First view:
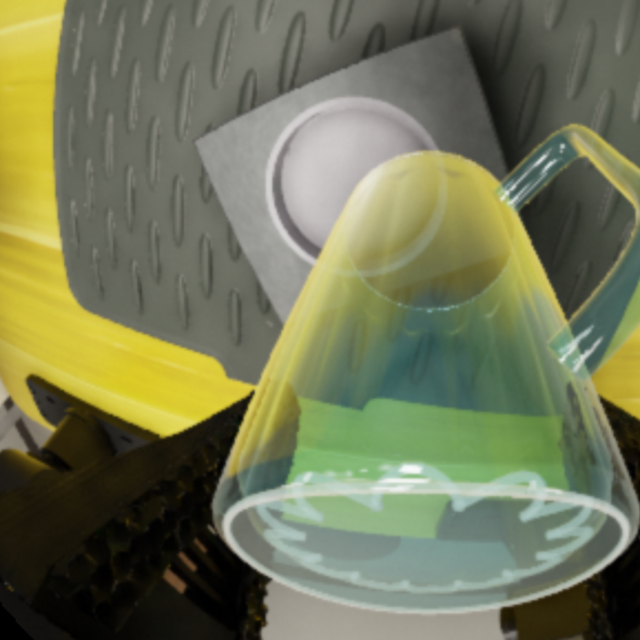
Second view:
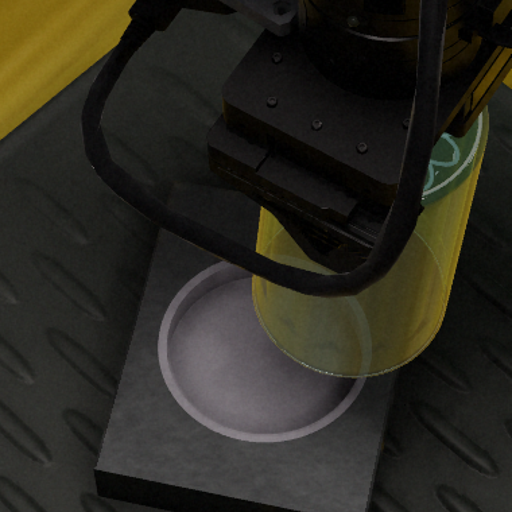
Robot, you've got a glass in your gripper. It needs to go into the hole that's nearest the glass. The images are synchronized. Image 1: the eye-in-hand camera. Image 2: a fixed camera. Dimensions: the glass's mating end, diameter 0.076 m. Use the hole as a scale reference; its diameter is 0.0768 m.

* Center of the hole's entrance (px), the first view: (353, 192)
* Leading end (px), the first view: (429, 238)
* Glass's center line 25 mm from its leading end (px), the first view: (429, 266)
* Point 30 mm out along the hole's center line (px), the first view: (339, 212)
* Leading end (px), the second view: (349, 289)
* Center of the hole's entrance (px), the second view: (264, 345)
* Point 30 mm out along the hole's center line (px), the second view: (264, 308)
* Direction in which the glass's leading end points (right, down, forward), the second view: [0.03, 0.44, 0.90]
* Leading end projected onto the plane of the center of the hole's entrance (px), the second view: (348, 302)
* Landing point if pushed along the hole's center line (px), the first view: (429, 229)
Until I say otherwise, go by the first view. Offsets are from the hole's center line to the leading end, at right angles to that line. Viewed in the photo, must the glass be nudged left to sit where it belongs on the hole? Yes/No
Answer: Yes
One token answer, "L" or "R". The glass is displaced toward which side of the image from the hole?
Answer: R
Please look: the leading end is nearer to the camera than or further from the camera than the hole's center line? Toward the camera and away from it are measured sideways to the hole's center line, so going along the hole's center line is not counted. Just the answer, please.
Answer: Further
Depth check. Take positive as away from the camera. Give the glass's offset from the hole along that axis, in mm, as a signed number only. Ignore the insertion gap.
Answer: +8.0
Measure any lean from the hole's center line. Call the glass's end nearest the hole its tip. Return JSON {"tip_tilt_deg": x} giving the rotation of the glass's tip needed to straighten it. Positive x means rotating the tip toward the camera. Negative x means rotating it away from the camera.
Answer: {"tip_tilt_deg": -4}
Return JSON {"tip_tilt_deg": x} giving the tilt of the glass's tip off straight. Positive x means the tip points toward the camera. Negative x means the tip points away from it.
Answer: {"tip_tilt_deg": 4}
